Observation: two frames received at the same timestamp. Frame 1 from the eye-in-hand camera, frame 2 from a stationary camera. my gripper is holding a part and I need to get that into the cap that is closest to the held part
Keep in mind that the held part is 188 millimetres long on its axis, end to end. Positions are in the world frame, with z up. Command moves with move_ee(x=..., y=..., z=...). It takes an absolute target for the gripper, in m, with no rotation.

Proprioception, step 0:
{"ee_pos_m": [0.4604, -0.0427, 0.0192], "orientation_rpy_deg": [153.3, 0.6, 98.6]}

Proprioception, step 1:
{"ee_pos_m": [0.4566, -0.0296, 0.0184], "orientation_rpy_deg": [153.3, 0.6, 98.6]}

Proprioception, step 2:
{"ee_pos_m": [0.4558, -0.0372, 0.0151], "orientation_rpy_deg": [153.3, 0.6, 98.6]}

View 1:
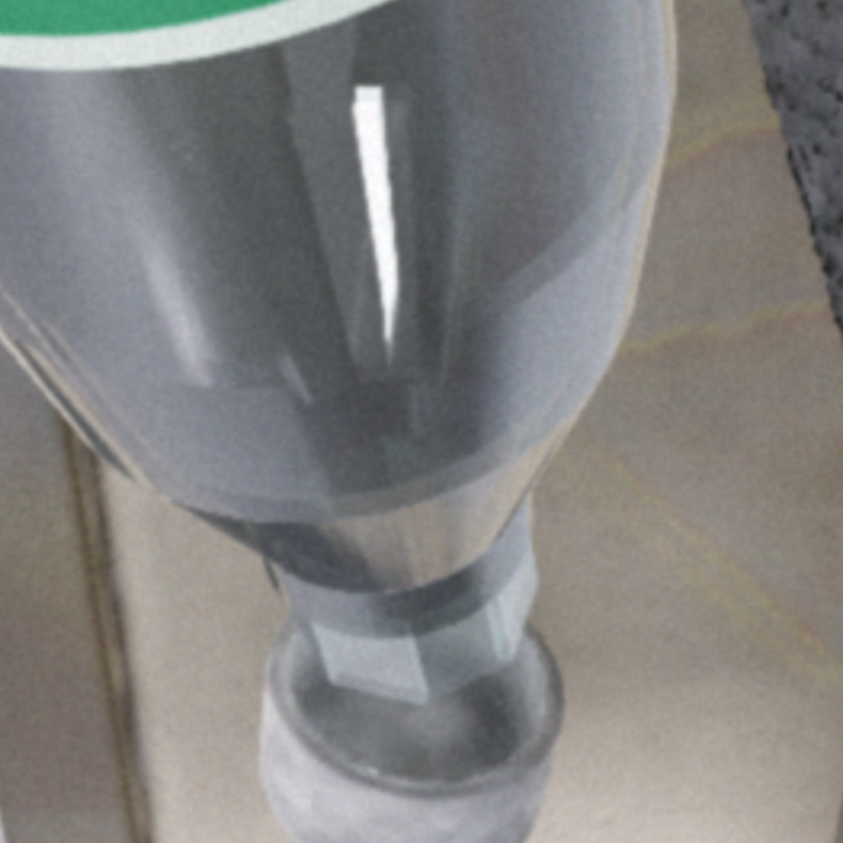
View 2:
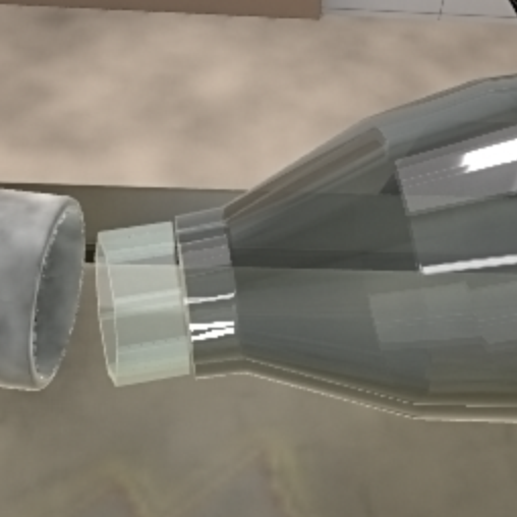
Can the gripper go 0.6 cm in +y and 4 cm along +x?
move_ee(x=0.4958, y=-0.0312, z=0.0151)

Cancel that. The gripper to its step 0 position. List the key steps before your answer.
Now at [0.4558, -0.0372, 0.0151]
Move by [0.0046, -0.0055, 0.0041]
x: 0.4558 + 0.0046 = 0.4604
y: -0.0372 - 0.0055 = -0.0427
z: 0.0151 + 0.0041 = 0.0192
So: move_ee(x=0.4604, y=-0.0427, z=0.0192)
